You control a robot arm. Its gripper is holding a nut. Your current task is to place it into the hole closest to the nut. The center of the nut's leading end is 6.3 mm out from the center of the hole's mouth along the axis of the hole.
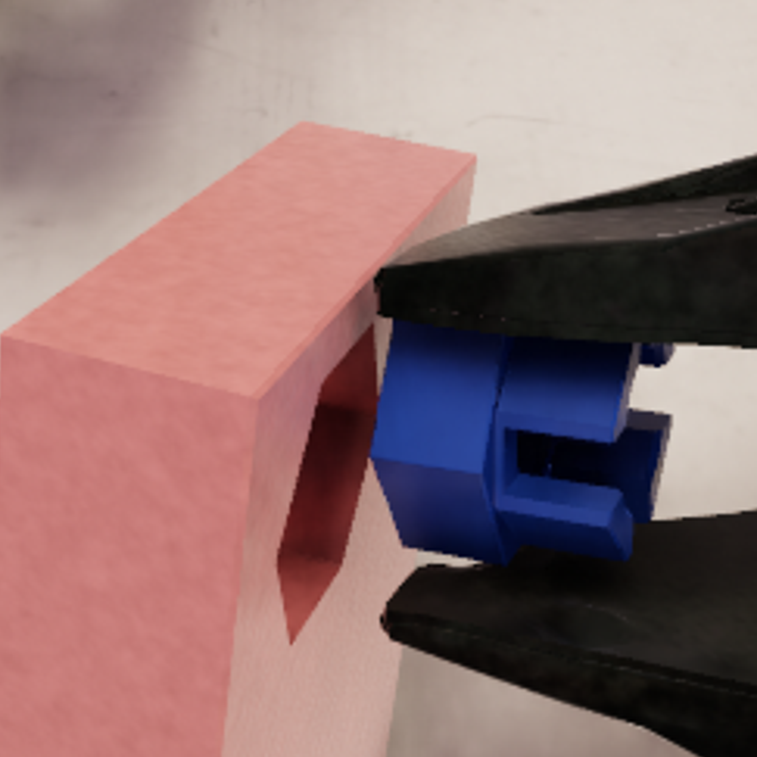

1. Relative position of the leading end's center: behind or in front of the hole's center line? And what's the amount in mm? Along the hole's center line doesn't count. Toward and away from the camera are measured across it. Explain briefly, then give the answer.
Leading end at [427, 396], hole at [332, 482]
Gap along the axis ≈ 6.3 mm
Pushed straight in, it lands at [372, 383]
Its miss has a component of 14.8 px away from the viewer
Scale that way ≈ 2.01 px/mm
Offset = 14.8 / 2.01 = 7.4 mm
Final answer: 7.4 mm behind
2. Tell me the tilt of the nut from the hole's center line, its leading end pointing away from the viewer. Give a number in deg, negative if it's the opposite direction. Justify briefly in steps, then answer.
If it were straight, the nut would be seen about 80° from end-on
It's seen about 71° from end-on
Its tail end leans 80 - 71 = 9° toward the viewer, so its leading end points away from the viewer
Final answer: 9
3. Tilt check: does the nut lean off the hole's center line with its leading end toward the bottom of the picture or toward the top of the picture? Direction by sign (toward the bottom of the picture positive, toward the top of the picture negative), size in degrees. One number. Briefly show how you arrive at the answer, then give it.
Leading end at [427, 396]
20 mm back along its center line: [607, 422]
If it were straight, that would be at [608, 440]
The difference has a component of 16.1 px toward the top of the picture
At about 9.49 px/mm, that's 16.1 / 9.49 = 1.7 mm
Its tail end leans asin(1.7 / 20) = 5° that way, so its leading end points toward the bottom of the picture
Final answer: 5
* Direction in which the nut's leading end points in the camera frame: [-0.90, -0.12, 0.43]
